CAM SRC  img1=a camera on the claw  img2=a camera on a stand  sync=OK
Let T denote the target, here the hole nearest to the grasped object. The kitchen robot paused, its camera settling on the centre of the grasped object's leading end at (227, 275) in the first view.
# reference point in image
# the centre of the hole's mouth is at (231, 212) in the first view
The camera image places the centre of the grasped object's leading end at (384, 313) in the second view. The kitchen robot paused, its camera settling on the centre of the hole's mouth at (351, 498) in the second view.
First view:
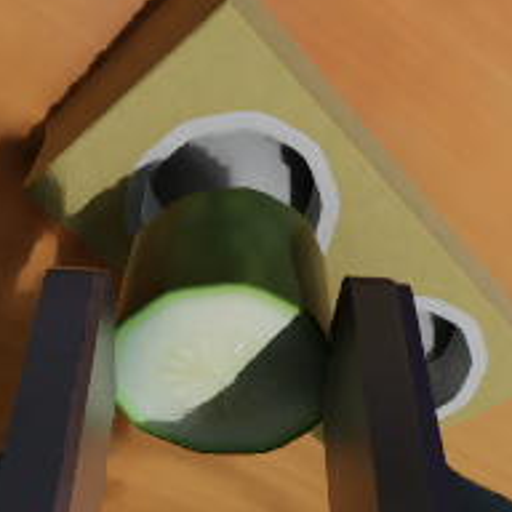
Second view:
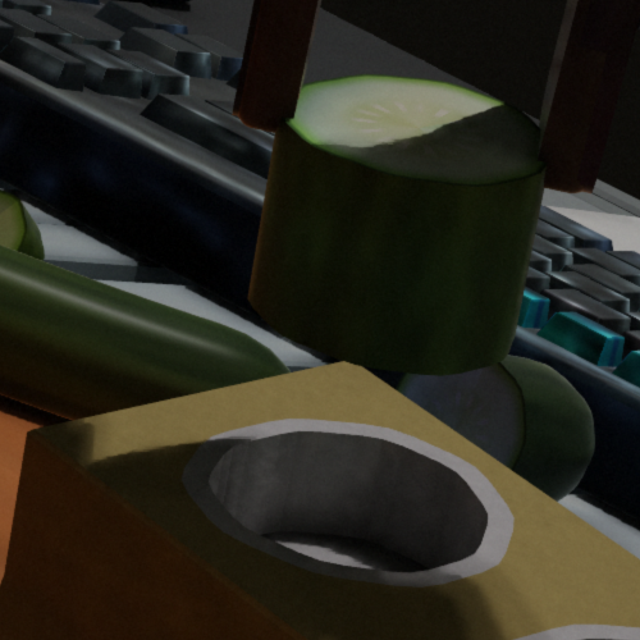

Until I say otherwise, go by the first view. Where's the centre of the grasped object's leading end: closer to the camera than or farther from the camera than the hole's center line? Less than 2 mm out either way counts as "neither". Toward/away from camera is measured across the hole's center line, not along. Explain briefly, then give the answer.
The first view: leading end at (227, 275), hole at (231, 212)
The second view: leading end at (384, 313), hole at (351, 498)
Let g be the gap along the axis, d the offset away from the first view's camera, and s the offset to the right in the first view
s ≈ -0.4 mm
In the first view it looks 9.7 mm out along the axis: 0.53 g + 0.85 d = 9.7
In the second view it looks 21.3 mm out along the axis: 0.89 g - 0.46 d + 0.02 s = 21.3
Solving: g = 22.6 mm, d = -2.7 mm
Answer: closer
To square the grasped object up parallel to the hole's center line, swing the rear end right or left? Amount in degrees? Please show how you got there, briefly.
Leading end at (227, 275)
20 mm back along its center line: (221, 363)
If it were straight, that would be at (223, 365)
The difference has a component of 2.5 px left
At about 7.53 px/mm, that's 2.5 / 7.53 = 0.3 mm
Its rear end leans asin(0.3 / 20) = 1° that way, so its leading end points right
Answer: right, 1°
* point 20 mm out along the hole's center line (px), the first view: (229, 279)
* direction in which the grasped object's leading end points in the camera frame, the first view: [0.08, -0.61, 0.79]
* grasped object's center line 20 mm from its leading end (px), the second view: (414, 151)
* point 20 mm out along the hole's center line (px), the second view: (382, 344)
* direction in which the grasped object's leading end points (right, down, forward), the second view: [-0.15, 0.88, 0.45]
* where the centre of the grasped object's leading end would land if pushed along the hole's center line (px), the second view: (349, 487)
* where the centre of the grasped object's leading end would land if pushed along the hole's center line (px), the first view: (230, 199)
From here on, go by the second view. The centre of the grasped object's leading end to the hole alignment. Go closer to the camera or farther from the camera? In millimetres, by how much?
closer, 2.7 mm
